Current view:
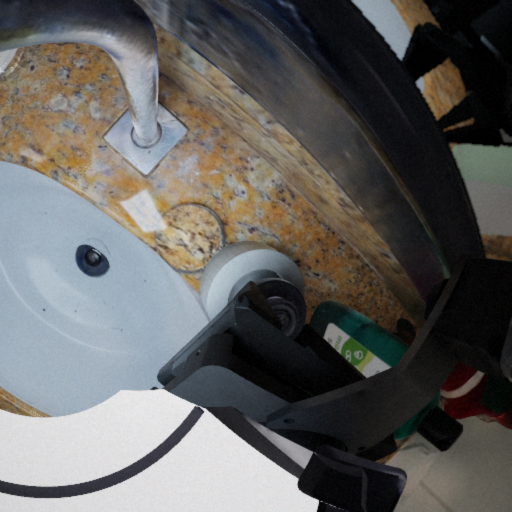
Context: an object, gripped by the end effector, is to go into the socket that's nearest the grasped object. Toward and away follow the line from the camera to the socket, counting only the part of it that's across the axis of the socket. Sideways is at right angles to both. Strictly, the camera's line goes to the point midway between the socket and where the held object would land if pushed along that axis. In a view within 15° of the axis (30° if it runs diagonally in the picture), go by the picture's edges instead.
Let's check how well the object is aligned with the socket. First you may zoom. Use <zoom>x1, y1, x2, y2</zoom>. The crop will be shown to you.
<zoom>190, 230, 330, 370</zoom>
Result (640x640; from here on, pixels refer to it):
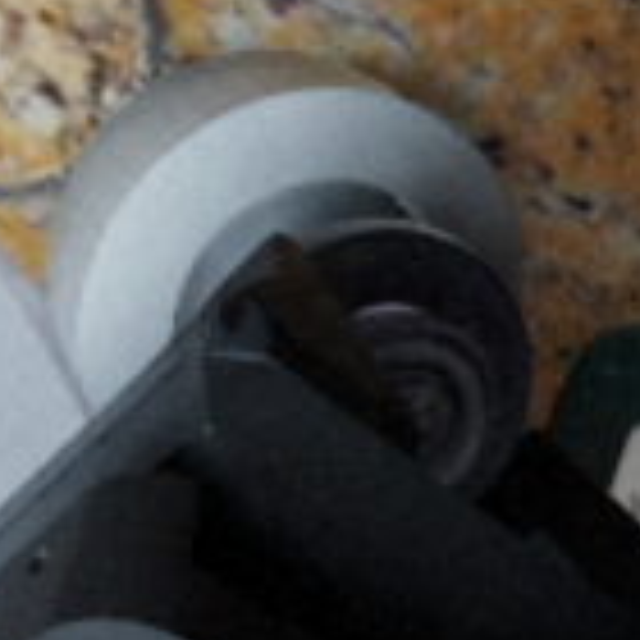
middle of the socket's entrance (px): (317, 323)
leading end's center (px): (371, 381)
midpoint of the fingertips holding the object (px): (390, 365)
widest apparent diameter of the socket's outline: 299 px
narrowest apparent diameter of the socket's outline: 253 px
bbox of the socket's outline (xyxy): [171, 179, 451, 455]
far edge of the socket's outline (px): (398, 410)
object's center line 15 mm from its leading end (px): (404, 407)
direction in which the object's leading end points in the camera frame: [-0.26, -0.03, 0.97]
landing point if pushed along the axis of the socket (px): (316, 322)

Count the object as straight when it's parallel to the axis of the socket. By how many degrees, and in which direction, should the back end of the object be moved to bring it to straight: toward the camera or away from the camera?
13°, away from the camera

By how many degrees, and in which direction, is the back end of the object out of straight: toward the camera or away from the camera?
13°, toward the camera
